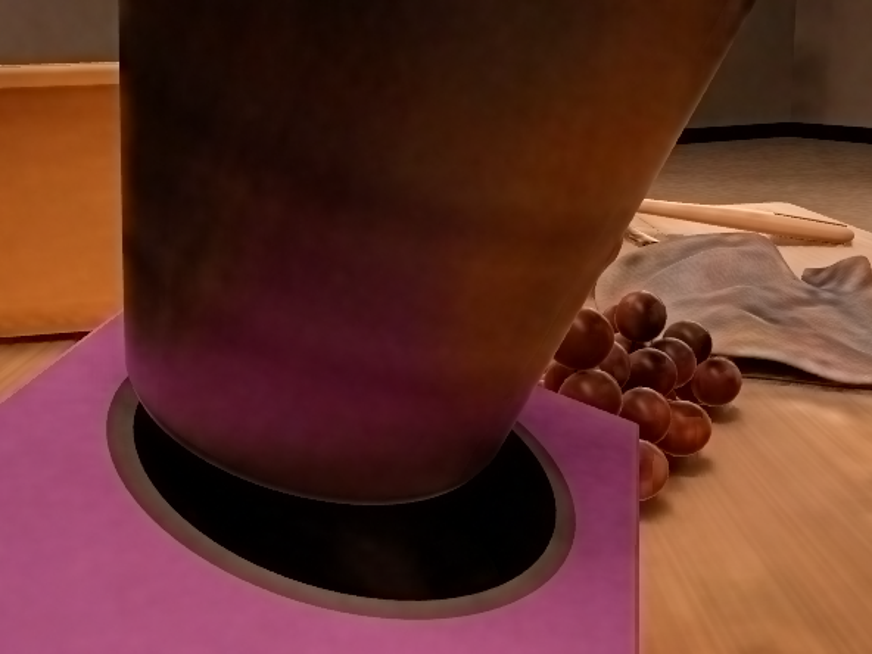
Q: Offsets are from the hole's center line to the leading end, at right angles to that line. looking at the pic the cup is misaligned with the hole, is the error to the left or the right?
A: to the left
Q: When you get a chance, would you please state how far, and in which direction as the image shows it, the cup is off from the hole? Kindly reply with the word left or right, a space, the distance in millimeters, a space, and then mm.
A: left 7.1 mm
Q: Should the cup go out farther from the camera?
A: No
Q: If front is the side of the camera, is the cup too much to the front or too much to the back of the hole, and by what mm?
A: Too much to the back, 6.0 mm.
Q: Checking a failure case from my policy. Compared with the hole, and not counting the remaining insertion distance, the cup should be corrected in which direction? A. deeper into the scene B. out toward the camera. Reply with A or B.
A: B
